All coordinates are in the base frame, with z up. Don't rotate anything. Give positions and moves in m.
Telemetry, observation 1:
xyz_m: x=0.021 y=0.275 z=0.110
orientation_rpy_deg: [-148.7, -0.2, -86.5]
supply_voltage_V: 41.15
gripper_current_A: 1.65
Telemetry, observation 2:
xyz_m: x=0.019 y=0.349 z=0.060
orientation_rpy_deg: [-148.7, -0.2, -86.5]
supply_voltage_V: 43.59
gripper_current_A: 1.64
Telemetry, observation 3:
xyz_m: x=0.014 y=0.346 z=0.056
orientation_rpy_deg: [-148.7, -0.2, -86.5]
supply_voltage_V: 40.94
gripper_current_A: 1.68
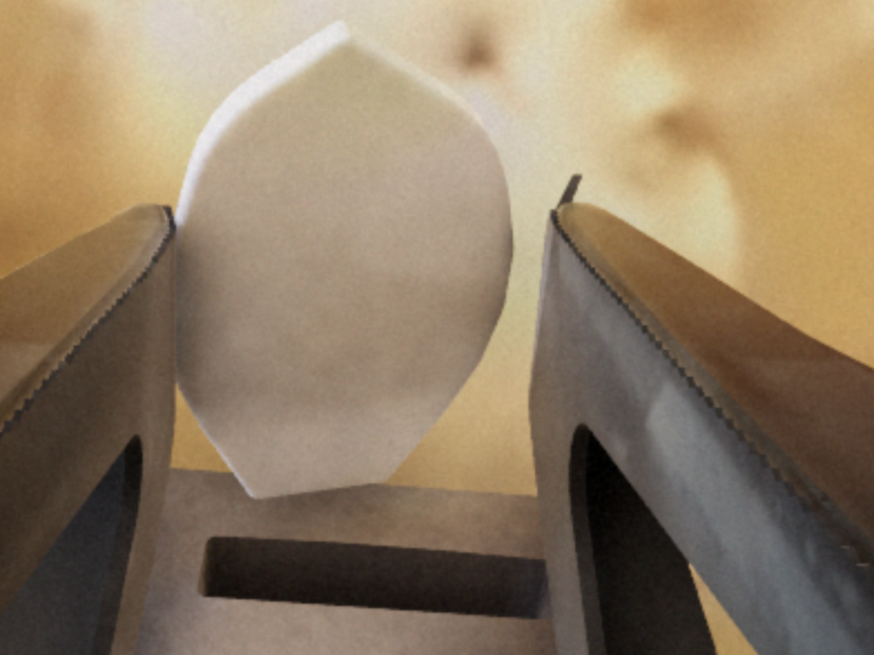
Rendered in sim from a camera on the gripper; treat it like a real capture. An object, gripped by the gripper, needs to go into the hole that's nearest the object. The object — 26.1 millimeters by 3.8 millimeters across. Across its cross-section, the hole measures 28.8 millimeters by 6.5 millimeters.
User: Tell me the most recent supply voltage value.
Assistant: 40.94 V
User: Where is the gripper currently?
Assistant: x=0.014 y=0.346 z=0.056
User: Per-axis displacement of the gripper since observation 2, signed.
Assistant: x=-0.005 y=-0.003 z=-0.004
